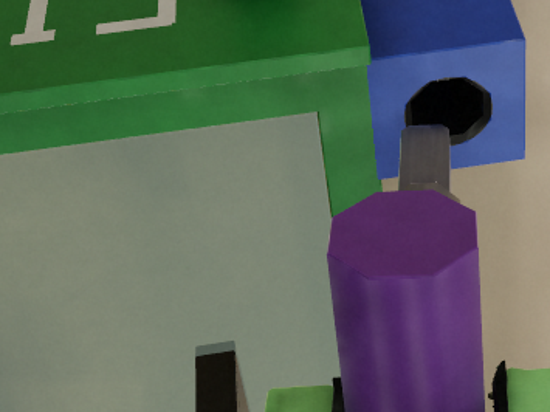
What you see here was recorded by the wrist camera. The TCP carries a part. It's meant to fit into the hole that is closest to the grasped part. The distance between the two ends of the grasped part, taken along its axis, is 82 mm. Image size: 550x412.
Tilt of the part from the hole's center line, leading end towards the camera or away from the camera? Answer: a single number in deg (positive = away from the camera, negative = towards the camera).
11.5
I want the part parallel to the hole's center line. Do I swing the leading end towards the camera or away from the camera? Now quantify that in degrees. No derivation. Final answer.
Towards, 11.5°
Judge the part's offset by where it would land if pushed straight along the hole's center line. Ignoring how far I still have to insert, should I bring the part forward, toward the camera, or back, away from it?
I should bring it back.
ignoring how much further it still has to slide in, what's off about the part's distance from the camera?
it's too close
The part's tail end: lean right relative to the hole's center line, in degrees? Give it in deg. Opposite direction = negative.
-7.1
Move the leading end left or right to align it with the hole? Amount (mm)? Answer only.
Right, 4.9 mm
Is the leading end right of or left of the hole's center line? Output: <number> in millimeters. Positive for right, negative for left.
-4.9
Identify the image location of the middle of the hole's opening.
(448, 112)
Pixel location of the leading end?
(426, 139)
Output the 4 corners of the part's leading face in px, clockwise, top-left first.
(404, 122), (445, 121), (447, 156), (406, 158)
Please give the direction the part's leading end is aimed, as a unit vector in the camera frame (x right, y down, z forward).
[0.00, -0.48, 0.88]
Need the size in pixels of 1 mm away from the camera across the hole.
4.3
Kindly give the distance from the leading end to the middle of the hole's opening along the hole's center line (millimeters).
9.4 mm
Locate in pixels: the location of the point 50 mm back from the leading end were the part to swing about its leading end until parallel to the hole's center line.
(483, 376)
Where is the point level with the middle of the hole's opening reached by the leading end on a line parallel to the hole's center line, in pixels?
(417, 105)
